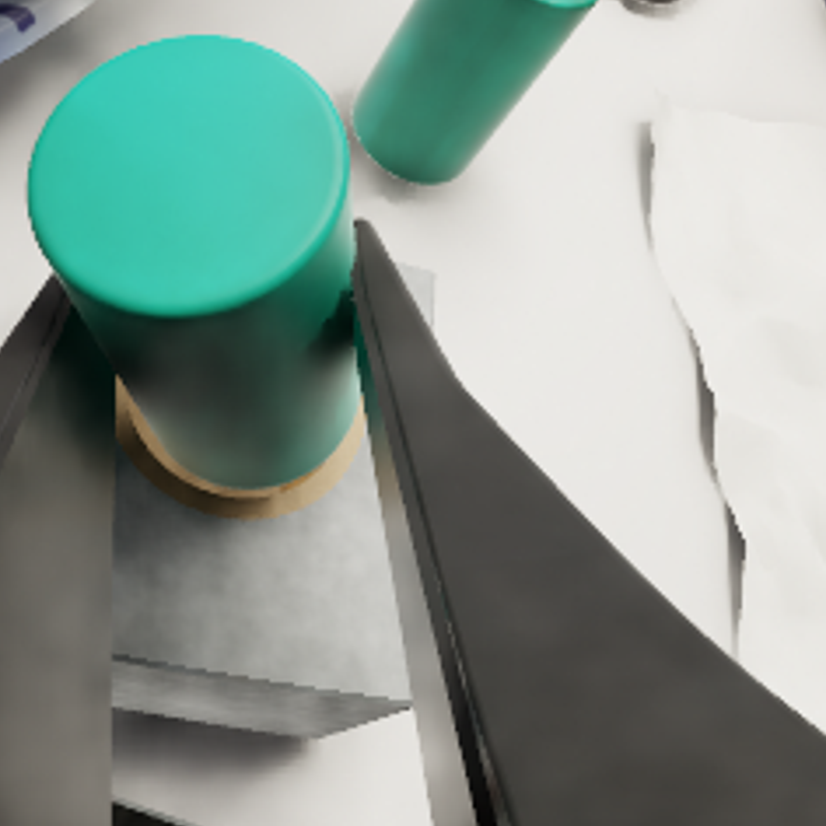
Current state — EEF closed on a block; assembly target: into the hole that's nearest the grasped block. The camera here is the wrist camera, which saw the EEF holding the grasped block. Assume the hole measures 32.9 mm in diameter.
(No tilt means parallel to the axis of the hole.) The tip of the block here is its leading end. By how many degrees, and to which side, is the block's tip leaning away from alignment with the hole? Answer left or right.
22 degrees, right
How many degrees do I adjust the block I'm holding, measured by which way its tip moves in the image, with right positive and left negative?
-22°
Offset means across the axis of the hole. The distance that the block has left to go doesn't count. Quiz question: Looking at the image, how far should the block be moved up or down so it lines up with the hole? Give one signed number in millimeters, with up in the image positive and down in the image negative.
+2.8 mm
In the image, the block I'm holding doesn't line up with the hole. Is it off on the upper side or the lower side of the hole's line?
lower
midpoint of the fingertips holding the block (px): (213, 251)
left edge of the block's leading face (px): (146, 385)
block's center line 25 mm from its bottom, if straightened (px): (312, 303)
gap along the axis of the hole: 7.7 mm
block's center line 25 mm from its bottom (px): (229, 315)
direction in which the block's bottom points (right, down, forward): [0.08, 0.43, 0.90]
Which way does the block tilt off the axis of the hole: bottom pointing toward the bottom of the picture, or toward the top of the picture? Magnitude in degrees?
5° up
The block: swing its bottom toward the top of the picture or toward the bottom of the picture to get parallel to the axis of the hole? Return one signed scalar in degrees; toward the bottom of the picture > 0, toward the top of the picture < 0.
5
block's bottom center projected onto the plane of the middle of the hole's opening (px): (237, 407)
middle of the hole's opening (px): (238, 389)
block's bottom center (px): (253, 386)
